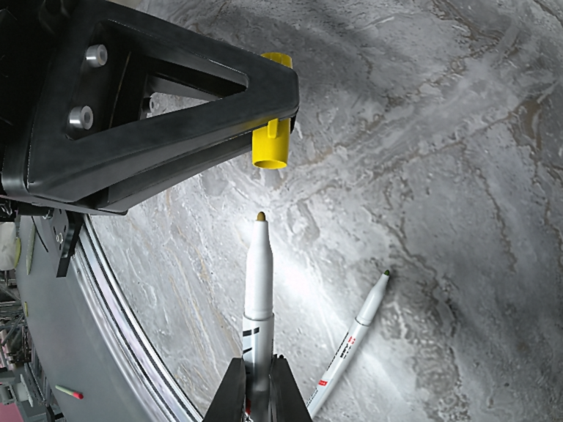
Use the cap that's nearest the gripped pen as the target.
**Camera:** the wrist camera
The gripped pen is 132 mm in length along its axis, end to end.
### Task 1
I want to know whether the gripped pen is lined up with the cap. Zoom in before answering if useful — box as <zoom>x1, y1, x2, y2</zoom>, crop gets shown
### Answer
<zoom>150, 100, 350, 300</zoom>
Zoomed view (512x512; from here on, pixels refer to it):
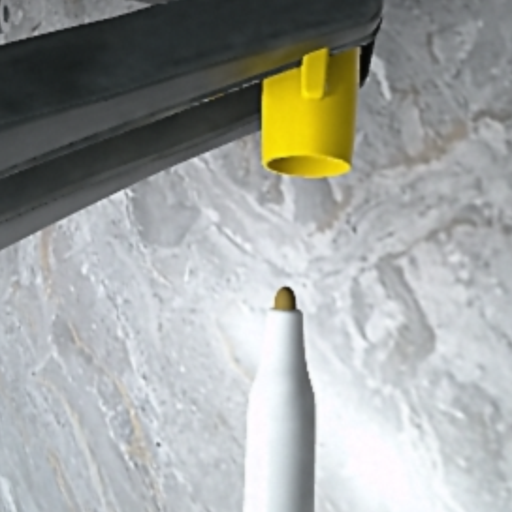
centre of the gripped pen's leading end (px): (285, 286)
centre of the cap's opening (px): (307, 166)
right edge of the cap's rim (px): (346, 168)
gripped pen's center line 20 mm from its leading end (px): (280, 454)
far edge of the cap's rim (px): (306, 176)
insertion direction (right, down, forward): [0.03, -0.99, 0.10]
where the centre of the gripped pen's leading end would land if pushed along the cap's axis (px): (291, 159)
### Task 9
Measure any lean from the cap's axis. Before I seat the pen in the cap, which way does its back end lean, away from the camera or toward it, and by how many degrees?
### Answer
Away from the camera, by 9 degrees.
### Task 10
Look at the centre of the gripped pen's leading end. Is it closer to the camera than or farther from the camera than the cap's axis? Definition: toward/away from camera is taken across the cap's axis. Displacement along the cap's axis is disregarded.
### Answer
closer
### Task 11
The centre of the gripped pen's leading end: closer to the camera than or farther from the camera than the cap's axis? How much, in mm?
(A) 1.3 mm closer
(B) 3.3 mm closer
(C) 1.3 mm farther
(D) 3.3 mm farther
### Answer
B
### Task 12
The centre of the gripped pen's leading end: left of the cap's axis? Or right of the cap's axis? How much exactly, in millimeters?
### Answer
left, 1.9 mm
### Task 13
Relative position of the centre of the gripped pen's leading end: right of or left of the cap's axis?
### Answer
left
